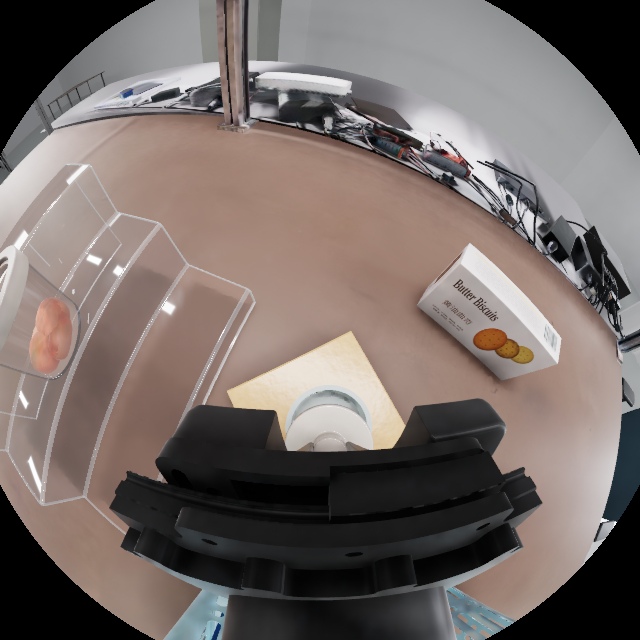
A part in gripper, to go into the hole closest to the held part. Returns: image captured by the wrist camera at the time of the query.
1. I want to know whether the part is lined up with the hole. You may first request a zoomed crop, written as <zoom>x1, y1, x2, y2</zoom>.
<zoom>210, 340, 400, 530</zoom>
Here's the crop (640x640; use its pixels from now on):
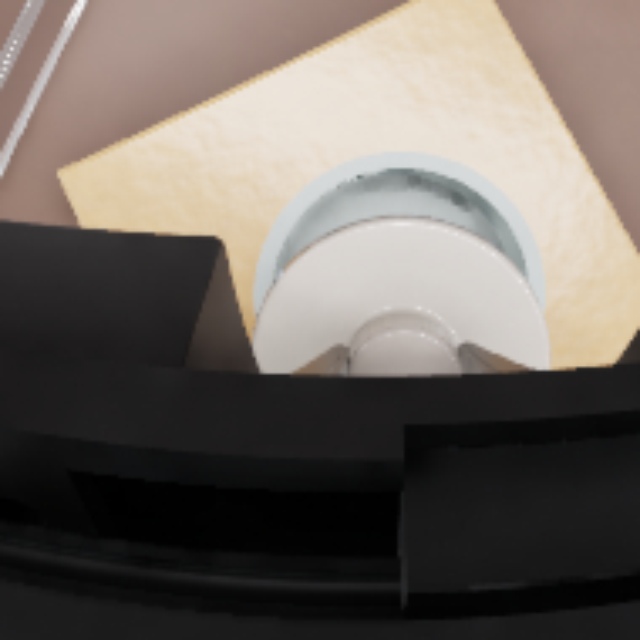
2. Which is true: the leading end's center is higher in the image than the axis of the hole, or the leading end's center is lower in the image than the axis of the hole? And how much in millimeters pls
11.6 mm lower
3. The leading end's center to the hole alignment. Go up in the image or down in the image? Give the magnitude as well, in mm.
11.6 mm up
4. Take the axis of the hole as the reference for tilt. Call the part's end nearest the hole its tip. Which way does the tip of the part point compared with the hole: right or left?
Right
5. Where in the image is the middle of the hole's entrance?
[403, 295]
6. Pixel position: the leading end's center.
[400, 359]
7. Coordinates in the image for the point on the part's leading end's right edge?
[549, 354]
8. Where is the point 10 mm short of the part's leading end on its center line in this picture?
[402, 367]
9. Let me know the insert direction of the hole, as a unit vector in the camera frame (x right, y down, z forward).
[-0.11, 0.36, 0.92]
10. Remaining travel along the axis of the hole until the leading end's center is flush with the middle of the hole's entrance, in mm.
Unclear when looking along the axis: about 16 to 38 mm. A look from the side would settle it.
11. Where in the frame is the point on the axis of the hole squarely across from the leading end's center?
[428, 304]
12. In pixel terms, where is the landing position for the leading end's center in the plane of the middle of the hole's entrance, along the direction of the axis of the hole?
[379, 341]
